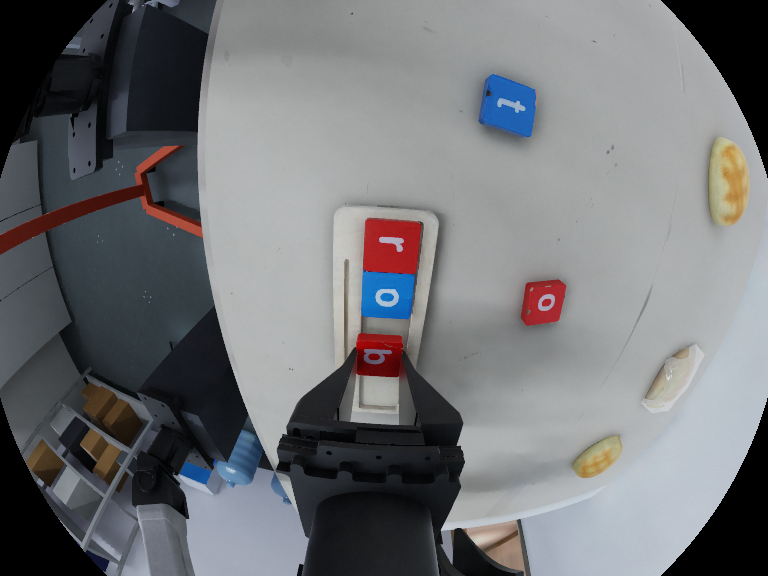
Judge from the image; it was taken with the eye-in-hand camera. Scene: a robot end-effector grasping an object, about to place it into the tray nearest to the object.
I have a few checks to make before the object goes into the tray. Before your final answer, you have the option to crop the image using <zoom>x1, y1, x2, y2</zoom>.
<zoom>240, 190, 530, 480</zoom>
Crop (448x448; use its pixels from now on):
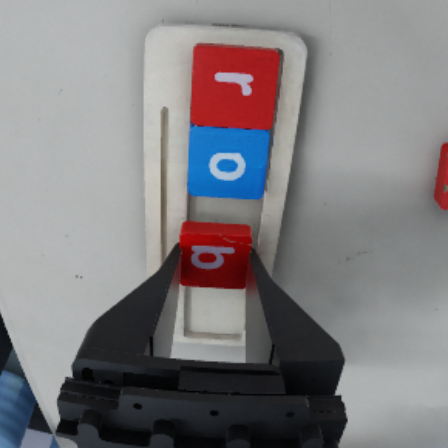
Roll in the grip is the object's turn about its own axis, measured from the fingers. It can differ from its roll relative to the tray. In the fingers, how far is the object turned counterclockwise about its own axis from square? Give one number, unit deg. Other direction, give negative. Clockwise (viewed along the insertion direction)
+1
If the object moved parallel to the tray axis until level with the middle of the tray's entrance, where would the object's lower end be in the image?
[215, 247]
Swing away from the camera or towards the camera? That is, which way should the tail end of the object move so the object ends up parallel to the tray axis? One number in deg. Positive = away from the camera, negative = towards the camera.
+1
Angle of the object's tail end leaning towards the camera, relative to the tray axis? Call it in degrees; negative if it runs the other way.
+1
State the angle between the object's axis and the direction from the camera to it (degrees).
39 degrees
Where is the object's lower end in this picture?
[215, 250]
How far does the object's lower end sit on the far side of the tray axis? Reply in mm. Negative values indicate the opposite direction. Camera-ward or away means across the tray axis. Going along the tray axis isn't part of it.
-17.0
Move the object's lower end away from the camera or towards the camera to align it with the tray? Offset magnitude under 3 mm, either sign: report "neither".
Away
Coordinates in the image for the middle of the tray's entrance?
[219, 274]
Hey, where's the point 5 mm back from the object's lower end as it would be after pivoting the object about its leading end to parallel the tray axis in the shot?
[214, 257]
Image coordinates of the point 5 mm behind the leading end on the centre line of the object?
[214, 257]
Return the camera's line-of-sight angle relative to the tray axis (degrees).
42 degrees
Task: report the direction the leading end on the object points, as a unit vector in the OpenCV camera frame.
[0.01, -0.43, 0.91]
